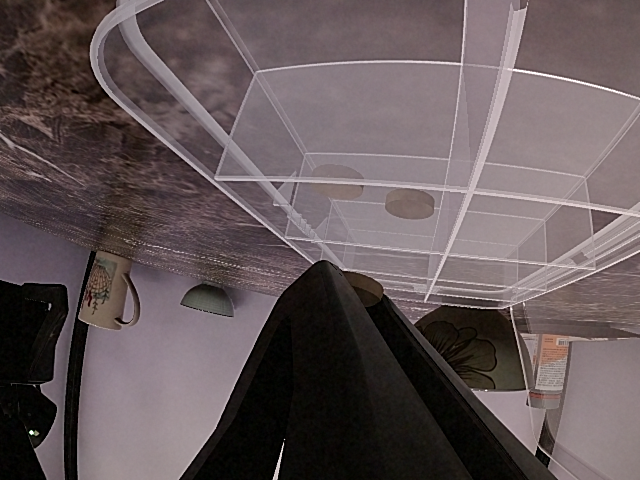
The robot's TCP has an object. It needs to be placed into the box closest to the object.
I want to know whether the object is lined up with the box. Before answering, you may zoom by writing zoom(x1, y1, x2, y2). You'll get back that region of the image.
zoom(180, 120, 470, 410)
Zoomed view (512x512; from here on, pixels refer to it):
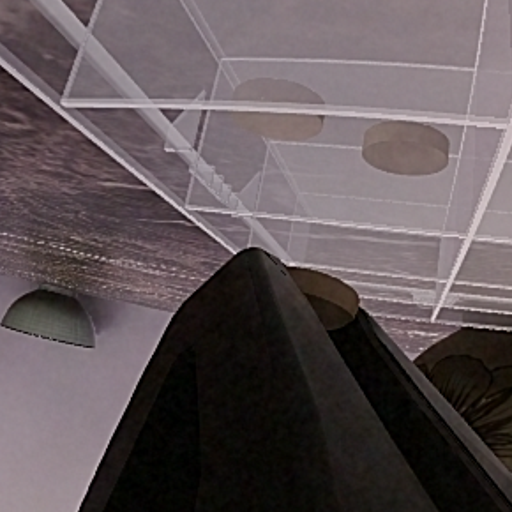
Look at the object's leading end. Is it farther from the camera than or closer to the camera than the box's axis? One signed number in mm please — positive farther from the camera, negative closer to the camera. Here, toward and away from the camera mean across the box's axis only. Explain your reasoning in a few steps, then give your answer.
Leading end at (312, 278), box at (334, 250)
Gap along the axis ≈ 4.4 mm
Pushed straight in, it lands at (318, 243)
Its miss has a component of 4.8 px closer to the camera
Scale that way ≈ 1.8 px/mm
Offset = 4.8 / 1.8 = 2.7 mm
Answer: -2.7
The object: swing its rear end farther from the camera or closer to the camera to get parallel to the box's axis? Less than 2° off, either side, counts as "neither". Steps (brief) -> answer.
If it were straight, the object would be seen about 81° from end-on
It's seen about 68° from end-on
Its rear end leans 81 - 68 = 13° closer to the camera, so its leading end points farther from the camera
Answer: Farther
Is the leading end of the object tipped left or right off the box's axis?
Right
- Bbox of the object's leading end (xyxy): [264, 254, 361, 299]
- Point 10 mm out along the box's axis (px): (321, 329)
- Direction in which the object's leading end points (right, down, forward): [0.28, -0.85, 0.45]
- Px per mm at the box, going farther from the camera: 1.7
